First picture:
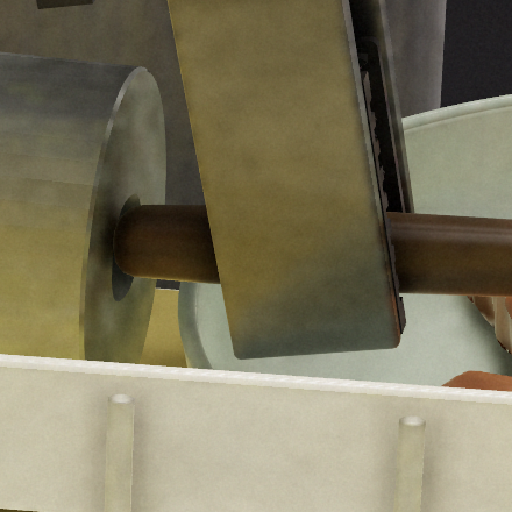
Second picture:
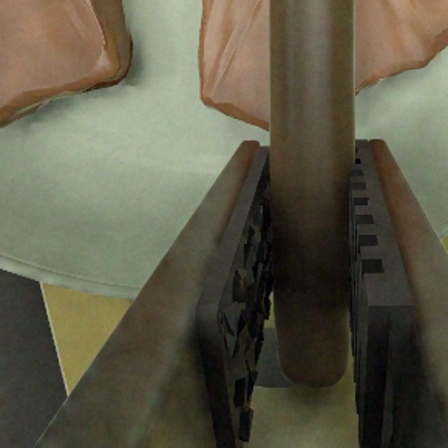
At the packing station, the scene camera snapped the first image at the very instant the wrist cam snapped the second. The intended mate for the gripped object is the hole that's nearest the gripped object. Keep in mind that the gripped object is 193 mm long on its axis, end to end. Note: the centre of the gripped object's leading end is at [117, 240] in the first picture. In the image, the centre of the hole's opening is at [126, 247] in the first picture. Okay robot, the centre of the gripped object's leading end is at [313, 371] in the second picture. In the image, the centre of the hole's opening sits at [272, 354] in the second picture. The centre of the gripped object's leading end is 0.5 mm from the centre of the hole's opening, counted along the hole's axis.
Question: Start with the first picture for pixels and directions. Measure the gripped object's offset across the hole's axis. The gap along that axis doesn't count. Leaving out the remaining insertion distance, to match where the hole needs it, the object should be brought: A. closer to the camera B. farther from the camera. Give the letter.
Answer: B
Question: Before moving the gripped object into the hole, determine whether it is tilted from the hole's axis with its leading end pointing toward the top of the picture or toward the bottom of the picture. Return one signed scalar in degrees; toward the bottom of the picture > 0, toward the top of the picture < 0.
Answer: 4
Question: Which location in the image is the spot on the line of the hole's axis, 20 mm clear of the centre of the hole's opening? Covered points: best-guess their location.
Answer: [260, 263]
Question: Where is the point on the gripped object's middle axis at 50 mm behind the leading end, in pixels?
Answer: [462, 252]
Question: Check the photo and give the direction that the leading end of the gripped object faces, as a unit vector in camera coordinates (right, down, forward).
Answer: [-0.97, -0.04, 0.25]
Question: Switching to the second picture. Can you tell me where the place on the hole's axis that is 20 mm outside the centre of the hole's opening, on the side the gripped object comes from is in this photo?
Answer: [271, 262]
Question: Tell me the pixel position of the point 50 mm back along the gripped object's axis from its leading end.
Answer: [312, 107]
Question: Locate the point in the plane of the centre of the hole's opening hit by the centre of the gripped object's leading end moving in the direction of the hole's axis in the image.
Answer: [313, 374]
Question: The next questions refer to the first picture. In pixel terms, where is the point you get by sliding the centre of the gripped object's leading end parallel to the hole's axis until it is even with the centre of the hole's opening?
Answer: [114, 240]
